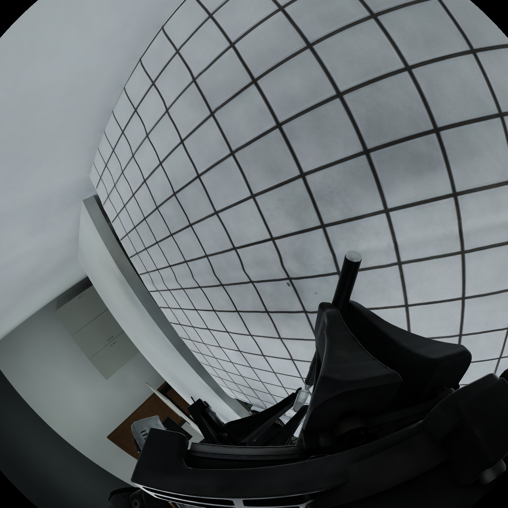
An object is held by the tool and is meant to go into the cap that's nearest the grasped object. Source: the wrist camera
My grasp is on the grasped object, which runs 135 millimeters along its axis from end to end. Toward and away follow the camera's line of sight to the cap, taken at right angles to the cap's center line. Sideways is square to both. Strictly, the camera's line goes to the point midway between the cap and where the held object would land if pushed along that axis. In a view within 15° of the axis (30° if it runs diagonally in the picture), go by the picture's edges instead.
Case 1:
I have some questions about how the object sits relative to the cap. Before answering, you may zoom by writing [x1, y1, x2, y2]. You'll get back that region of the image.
[260, 340, 360, 440]
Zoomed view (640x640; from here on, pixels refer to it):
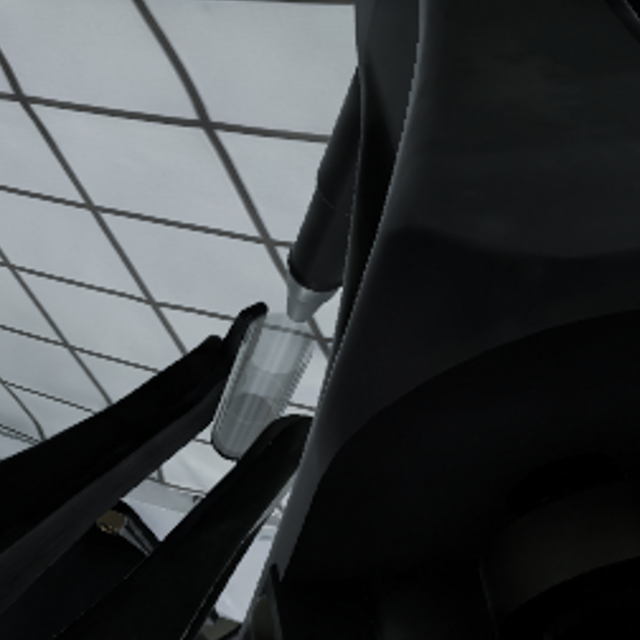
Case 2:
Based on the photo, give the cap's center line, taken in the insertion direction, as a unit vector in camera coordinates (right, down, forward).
[0.02, 0.83, 0.55]
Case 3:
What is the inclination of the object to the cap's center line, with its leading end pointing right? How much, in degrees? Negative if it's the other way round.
-1
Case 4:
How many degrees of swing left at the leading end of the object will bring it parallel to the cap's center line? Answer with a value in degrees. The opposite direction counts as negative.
-1
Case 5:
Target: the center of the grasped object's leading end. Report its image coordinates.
[299, 312]
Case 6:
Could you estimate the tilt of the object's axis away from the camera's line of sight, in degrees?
26
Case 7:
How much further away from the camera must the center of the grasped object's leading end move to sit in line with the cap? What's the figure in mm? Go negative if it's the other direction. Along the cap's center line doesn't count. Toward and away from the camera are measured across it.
-2.5
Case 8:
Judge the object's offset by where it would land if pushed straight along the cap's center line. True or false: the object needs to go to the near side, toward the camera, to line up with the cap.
True
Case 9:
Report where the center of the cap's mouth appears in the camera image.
[278, 343]
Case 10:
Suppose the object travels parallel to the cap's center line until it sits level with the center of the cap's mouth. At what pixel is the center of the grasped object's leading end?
[291, 330]
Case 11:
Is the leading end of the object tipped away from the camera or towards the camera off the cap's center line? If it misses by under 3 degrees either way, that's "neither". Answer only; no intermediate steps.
neither
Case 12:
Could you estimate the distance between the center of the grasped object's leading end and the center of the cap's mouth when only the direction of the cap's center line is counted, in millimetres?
6.8
